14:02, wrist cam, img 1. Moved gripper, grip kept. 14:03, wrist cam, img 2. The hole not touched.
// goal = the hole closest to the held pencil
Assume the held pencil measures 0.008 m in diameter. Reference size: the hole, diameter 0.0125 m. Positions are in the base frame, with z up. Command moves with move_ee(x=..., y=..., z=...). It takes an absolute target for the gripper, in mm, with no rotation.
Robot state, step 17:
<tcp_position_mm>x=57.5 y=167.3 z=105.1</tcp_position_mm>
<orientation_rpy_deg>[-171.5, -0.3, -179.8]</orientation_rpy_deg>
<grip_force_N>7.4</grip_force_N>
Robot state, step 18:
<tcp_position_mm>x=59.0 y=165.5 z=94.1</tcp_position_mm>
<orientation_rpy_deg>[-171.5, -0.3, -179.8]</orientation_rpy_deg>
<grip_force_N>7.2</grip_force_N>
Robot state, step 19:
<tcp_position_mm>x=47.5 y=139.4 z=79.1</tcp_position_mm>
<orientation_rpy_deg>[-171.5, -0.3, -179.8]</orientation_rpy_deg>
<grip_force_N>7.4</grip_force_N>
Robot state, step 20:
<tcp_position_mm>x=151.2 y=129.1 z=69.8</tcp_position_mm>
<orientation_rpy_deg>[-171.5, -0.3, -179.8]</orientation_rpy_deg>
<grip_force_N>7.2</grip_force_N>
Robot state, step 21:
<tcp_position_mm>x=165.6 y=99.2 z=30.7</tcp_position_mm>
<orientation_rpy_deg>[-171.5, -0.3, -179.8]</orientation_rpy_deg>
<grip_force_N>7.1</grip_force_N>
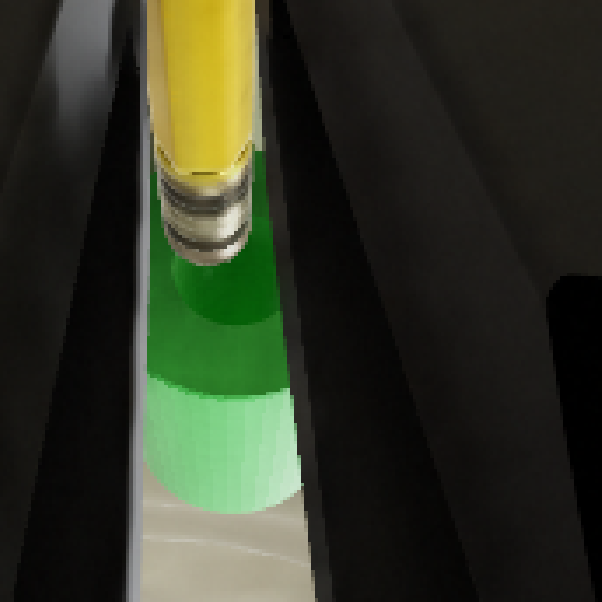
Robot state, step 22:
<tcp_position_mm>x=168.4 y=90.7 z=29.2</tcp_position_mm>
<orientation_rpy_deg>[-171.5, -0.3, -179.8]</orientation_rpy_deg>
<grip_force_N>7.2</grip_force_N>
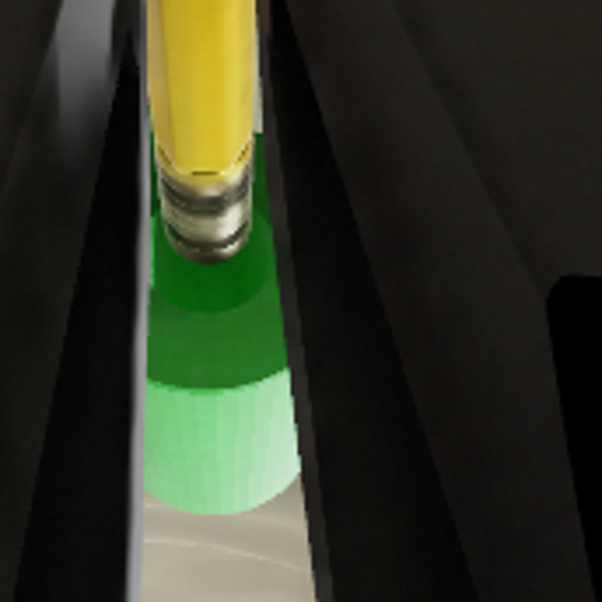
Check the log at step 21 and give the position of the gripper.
x=165.6 y=99.2 z=30.7
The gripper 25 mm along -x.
move_ee(x=143.4, y=90.7, z=29.2)
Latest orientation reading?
[-171.5, -0.3, -179.8]
